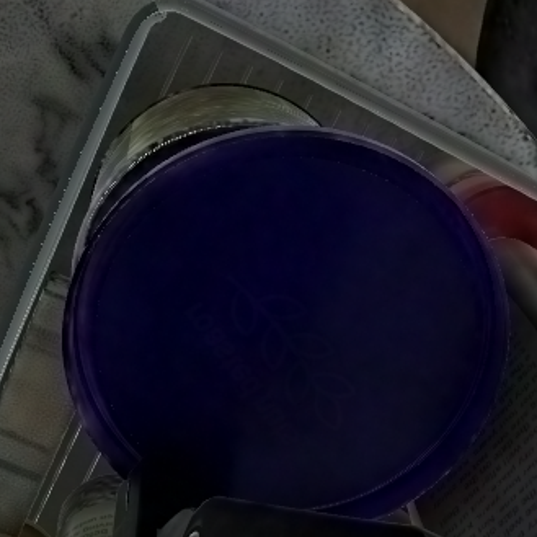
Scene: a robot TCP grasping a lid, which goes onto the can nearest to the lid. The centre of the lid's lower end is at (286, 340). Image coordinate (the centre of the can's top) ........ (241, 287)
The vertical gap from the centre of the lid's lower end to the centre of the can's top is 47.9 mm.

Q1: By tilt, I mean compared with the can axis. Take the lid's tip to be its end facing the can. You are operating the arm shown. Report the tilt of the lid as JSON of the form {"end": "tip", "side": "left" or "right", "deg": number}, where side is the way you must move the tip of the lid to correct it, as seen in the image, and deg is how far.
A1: {"end": "tip", "side": "left", "deg": 3}
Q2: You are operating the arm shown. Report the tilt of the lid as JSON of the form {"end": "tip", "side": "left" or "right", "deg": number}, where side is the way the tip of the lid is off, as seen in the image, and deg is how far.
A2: {"end": "tip", "side": "right", "deg": 3}
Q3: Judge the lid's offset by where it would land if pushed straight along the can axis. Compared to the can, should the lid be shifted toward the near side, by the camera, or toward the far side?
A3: Toward the far side, 6.2 mm.
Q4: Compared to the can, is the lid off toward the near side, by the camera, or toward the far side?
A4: Toward the near side, 6.2 mm.
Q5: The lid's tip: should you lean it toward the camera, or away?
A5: toward
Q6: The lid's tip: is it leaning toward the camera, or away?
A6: away
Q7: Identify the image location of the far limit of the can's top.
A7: (283, 427)
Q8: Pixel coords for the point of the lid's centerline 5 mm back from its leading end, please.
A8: (288, 350)
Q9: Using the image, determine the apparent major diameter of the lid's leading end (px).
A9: 424 px
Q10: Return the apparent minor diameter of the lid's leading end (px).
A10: 388 px
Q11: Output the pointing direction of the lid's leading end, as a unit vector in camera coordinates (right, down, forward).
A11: [-0.07, -0.26, 0.96]
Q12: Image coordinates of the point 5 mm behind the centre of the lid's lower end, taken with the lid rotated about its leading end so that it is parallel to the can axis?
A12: (289, 351)
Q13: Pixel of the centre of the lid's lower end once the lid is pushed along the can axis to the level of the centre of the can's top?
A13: (258, 258)
